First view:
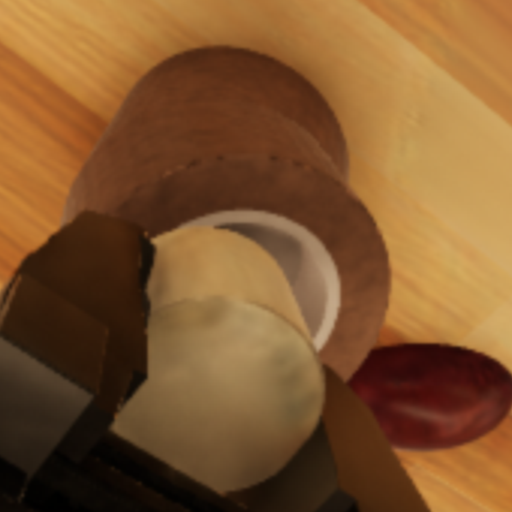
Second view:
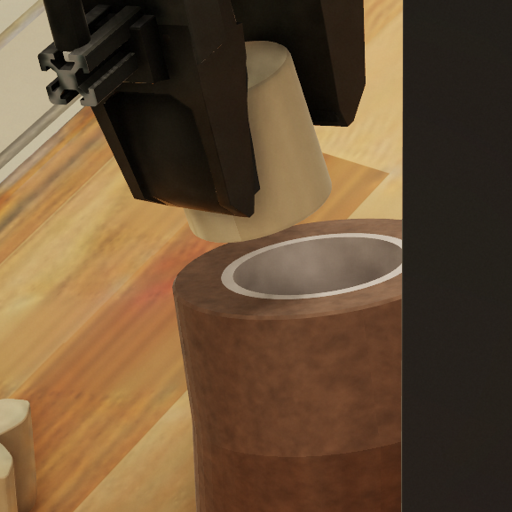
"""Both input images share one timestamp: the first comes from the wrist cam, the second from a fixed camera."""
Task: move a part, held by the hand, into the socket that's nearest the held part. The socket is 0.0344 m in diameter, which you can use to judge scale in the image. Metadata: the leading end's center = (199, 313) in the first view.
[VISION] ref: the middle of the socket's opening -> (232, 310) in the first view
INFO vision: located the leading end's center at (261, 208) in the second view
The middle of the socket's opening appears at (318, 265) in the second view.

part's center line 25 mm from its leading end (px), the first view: (210, 384)
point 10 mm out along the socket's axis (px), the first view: (243, 341)
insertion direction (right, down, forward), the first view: [-0.17, -0.31, 0.94]
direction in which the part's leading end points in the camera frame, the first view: [-0.07, -0.15, 0.99]
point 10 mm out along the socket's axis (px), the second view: (312, 217)
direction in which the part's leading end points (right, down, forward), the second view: [0.28, 0.86, 0.42]
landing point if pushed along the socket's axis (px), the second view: (272, 285)
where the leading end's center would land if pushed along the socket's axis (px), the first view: (184, 264)

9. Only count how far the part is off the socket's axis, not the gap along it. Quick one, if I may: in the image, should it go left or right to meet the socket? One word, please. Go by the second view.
right

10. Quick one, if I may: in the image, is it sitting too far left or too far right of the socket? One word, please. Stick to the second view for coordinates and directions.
left

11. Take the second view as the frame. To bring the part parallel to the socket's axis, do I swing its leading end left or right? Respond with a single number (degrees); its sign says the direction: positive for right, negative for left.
-9

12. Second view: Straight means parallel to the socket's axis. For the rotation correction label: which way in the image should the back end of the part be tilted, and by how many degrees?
Right, 9°

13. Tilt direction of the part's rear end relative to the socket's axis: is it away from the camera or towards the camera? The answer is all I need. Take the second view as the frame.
towards

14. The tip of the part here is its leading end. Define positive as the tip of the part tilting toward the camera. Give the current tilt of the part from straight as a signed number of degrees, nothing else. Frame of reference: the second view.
-6

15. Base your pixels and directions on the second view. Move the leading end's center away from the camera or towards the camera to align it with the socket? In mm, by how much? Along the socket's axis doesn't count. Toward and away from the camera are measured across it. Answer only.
away, 8.9 mm

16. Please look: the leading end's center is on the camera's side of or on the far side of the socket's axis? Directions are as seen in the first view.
camera's side

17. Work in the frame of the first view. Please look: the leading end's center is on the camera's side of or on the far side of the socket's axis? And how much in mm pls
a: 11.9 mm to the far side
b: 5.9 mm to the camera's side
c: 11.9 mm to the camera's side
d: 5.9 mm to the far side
c

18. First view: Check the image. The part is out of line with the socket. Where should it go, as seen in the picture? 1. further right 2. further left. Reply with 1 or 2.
1
